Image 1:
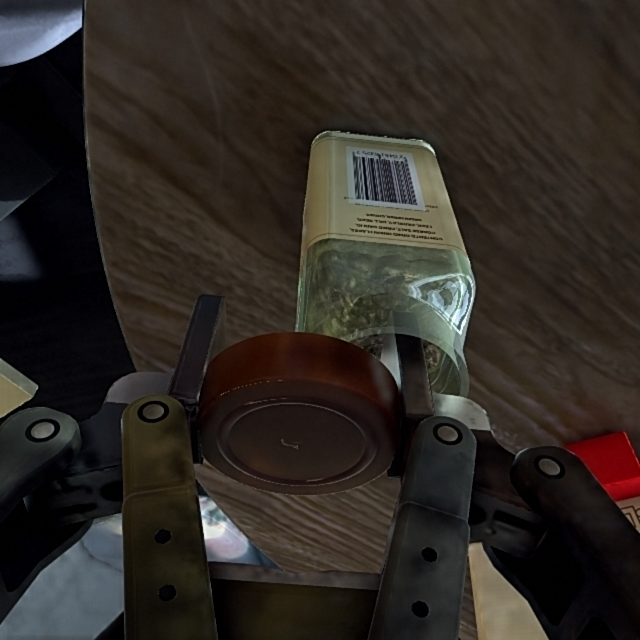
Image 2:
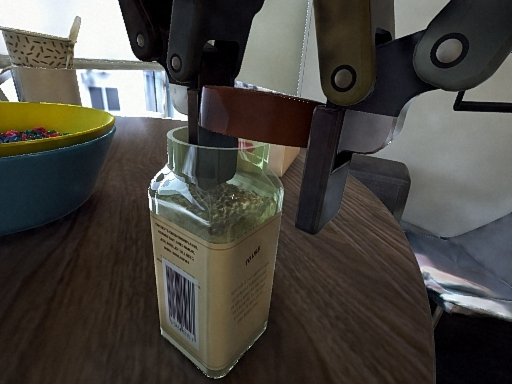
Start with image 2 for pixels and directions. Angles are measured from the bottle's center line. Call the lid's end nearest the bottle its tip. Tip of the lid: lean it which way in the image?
Right

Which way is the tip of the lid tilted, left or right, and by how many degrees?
Left, 5 degrees

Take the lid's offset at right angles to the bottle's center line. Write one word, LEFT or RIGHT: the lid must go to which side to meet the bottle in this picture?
LEFT

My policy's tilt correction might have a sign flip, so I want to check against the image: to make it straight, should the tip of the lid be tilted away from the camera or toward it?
The tip should be tilted away from the camera.

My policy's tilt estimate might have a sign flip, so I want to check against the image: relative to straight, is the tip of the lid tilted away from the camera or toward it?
The tip is tilted toward the camera.

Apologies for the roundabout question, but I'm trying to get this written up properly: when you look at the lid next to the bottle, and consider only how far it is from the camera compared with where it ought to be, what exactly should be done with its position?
Move it farther from the camera

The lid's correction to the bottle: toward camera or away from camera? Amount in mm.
Away from camera, 12 mm.
